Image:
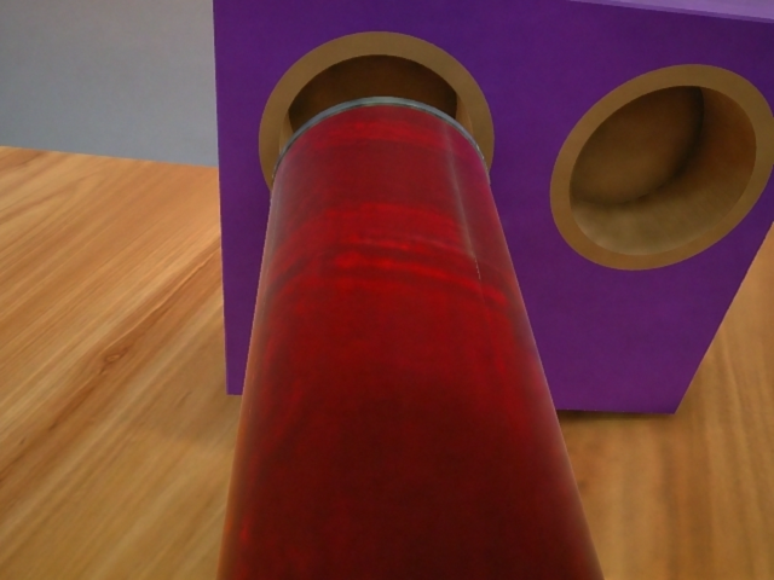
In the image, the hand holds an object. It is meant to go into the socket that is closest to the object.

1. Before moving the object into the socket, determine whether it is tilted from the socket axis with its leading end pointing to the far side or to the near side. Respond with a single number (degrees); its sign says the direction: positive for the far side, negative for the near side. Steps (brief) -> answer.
If it were straight, the object would be seen about 28° from end-on
It's seen about 34° from end-on
Its back end leans 34 - 28 = 6° to the far side, so its leading end points to the near side
Answer: -6
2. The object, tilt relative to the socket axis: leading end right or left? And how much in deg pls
Right, 1 degree
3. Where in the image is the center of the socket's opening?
(377,153)
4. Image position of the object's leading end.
(380,197)
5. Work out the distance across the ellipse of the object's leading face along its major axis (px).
217 px
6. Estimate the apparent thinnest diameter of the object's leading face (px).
182 px
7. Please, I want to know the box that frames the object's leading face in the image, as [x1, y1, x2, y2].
[272, 95, 488, 278]
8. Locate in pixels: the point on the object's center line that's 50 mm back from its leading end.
(395,413)
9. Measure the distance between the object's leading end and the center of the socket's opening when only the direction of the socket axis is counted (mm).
21.2 mm
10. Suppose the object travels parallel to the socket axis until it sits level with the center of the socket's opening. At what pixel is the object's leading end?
(376,150)
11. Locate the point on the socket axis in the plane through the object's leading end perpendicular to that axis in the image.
(382,200)
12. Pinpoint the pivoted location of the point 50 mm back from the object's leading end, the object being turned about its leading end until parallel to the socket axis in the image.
(398,383)
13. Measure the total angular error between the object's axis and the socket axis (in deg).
6 degrees
